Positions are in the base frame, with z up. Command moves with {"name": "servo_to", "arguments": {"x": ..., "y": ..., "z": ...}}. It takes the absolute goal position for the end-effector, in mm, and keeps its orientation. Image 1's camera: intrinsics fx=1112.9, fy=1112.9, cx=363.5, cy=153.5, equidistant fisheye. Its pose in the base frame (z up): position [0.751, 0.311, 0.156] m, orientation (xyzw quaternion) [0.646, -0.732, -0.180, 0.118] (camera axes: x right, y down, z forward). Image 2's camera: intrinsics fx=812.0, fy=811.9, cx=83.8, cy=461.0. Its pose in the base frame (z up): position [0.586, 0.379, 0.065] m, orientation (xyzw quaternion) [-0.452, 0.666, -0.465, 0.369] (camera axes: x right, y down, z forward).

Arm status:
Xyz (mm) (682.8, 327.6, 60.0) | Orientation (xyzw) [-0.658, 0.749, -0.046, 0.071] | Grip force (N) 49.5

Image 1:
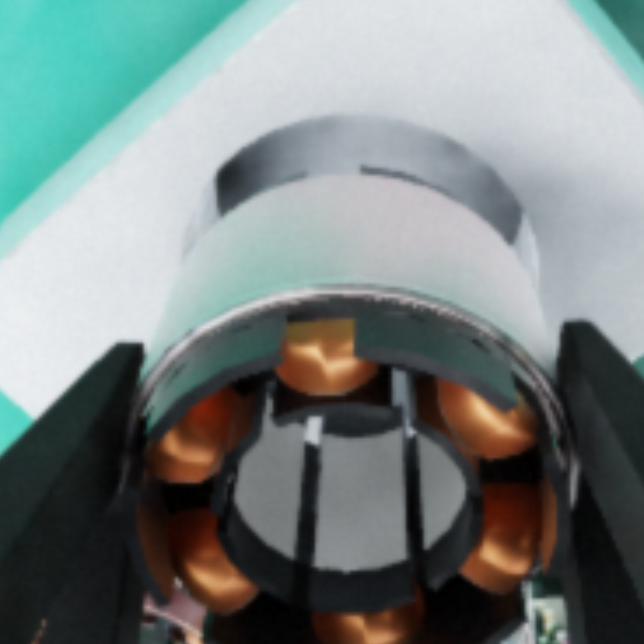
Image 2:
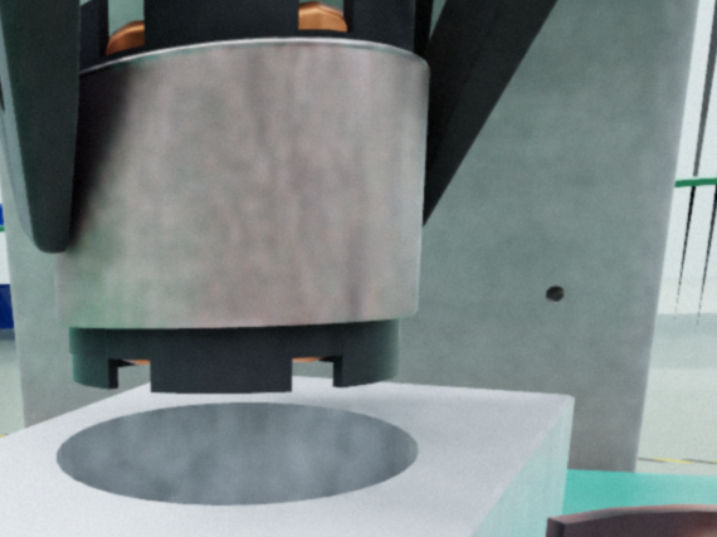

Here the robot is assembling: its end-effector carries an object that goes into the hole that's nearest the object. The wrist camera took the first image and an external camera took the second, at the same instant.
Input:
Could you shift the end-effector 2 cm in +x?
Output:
{"name": "servo_to", "arguments": {"x": 702.8, "y": 327.6, "z": 60.0}}
